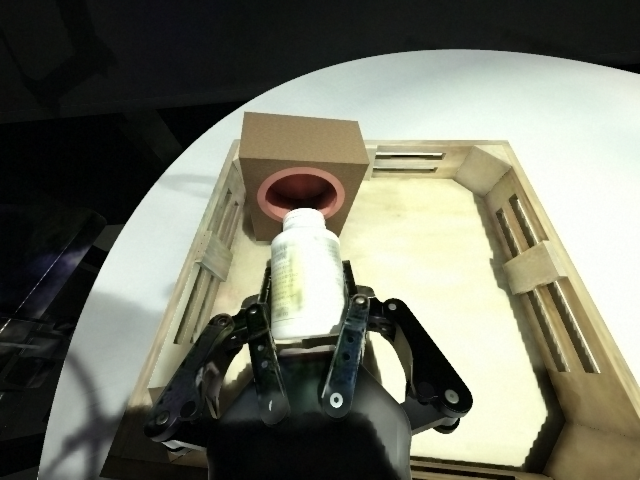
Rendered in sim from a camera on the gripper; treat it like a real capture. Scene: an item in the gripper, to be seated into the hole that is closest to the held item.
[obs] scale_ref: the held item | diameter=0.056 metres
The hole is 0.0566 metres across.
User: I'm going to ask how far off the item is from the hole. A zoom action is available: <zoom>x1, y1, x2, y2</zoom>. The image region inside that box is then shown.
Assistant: <zoom>140, 170, 430, 460</zoom>
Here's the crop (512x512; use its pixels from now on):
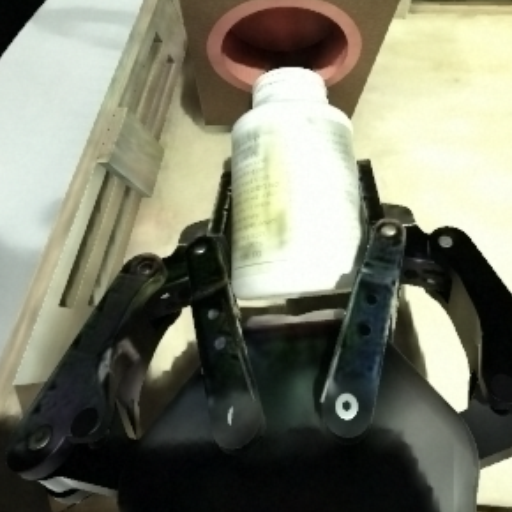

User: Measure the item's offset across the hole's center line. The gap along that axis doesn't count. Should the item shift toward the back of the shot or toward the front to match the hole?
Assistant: Toward the front

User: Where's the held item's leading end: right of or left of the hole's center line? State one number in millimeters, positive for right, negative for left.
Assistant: 0.7

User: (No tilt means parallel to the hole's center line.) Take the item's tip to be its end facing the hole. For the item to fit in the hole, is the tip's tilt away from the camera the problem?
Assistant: No

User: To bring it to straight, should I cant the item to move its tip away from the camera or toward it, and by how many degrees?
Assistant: Tip away from the camera, 4°
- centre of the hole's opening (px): [285, 54]
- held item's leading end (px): [289, 86]
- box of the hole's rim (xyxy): [221, 6, 348, 90]
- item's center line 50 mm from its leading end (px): [295, 184]
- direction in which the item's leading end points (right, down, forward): [-0.09, -0.90, 0.43]
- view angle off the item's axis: 59°
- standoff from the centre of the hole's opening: 2.5 mm
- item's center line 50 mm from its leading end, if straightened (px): [295, 181]
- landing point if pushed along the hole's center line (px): [289, 82]
